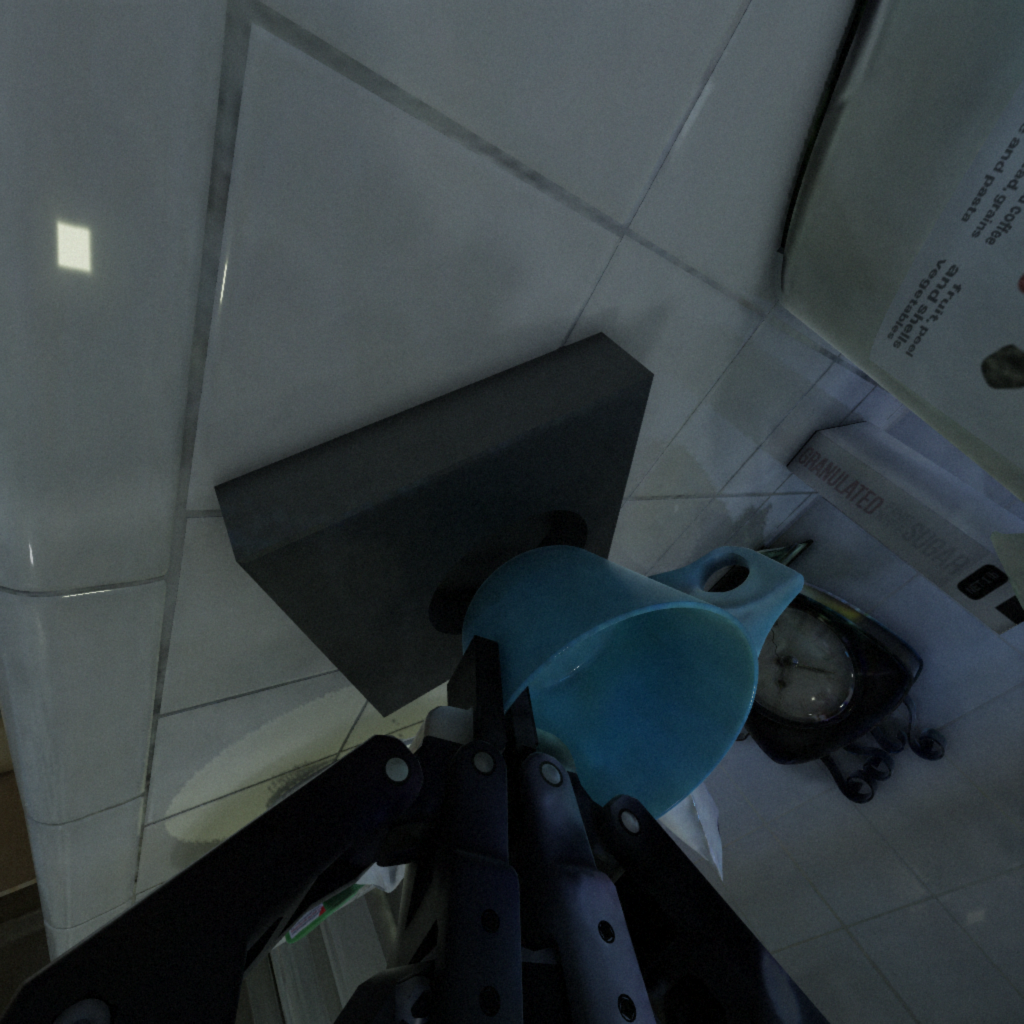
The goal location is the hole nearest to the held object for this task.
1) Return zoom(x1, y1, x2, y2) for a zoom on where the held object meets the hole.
zoom(350, 450, 700, 800)
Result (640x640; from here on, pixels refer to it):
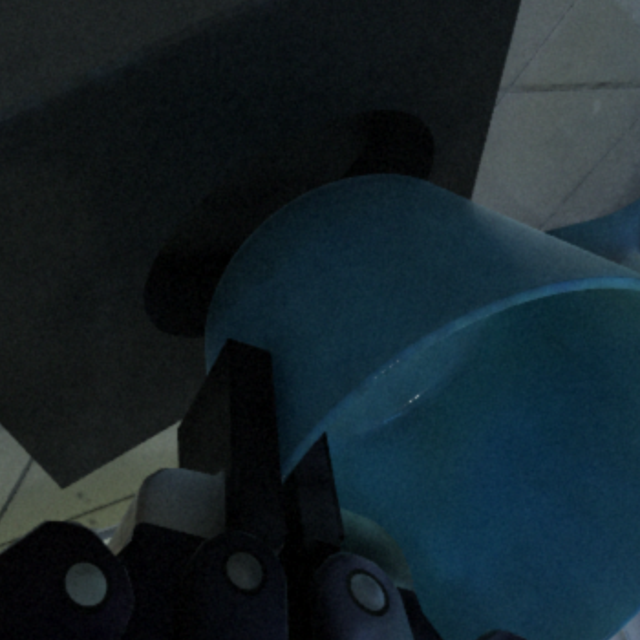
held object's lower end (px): (346, 303)
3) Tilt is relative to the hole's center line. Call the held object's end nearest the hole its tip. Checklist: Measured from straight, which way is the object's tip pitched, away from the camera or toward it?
The tip is pitched 26.2° away from the camera.
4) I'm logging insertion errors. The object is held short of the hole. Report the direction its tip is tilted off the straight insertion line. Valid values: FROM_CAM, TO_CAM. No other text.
FROM_CAM
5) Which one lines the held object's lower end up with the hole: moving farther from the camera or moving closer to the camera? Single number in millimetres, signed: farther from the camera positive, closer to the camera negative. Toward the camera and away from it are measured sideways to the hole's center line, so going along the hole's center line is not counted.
-4.2
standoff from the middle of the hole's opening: 19.5 mm
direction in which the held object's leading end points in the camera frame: [-0.36, -0.40, 0.84]
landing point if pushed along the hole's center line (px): (302, 237)
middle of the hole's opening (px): (297, 231)
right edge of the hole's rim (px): (434, 137)
